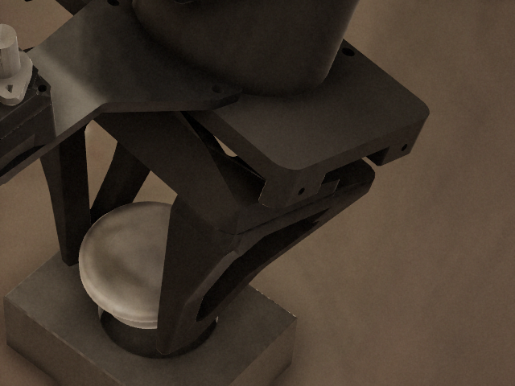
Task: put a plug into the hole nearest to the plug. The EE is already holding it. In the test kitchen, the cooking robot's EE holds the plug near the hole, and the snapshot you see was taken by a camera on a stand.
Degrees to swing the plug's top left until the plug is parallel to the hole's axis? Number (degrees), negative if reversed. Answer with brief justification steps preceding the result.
Lower end at (149, 287)
10 mm back along its center line: (148, 269)
If it were straight, that would be at (150, 267)
The difference has a component of 1.3 px left
At about 3.31 px/mm, that's 1.3 / 3.31 = 0.4 mm
Its top leans asin(0.4 / 10) = 2° that way, so its lower end points right
=> -2

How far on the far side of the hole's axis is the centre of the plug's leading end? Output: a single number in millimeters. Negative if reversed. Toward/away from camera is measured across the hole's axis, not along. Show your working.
Lower end at (149, 287), hole at (158, 308)
Gap along the axis ≈ 9.7 mm
Pushed straight in, it lands at (149, 305)
Its miss has a component of 2.7 px away from the camera
Scale that way ≈ 2.61 px/mm
Offset = 2.7 / 2.61 = 1.0 mm
=> 1.0

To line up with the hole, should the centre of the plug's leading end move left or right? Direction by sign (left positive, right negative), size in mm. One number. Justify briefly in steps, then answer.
Lower end at (149, 287), hole at (158, 308)
Gap along the axis ≈ 9.7 mm
Pushed straight in, it lands at (149, 305)
Its miss has a component of 9.7 px left
Scale that way ≈ 3.22 px/mm
Offset = 9.7 / 3.22 = 3.0 mm
=> -3.0

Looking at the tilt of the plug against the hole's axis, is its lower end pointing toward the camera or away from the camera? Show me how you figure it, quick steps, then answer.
If it were straight, the plug would be seen about 37° from end-on
It's seen about 33° from end-on
Its top leans 37 - 33 = 4° toward the camera, so its lower end points away from the camera
=> away

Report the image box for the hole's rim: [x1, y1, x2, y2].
[98, 261, 218, 358]

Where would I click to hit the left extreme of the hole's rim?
(98, 307)

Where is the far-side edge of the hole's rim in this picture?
(160, 261)

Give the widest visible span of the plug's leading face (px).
99

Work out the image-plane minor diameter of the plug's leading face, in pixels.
83

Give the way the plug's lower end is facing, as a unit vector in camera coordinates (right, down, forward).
[-0.02, 0.59, 0.81]

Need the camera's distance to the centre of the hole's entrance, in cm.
56.5 cm
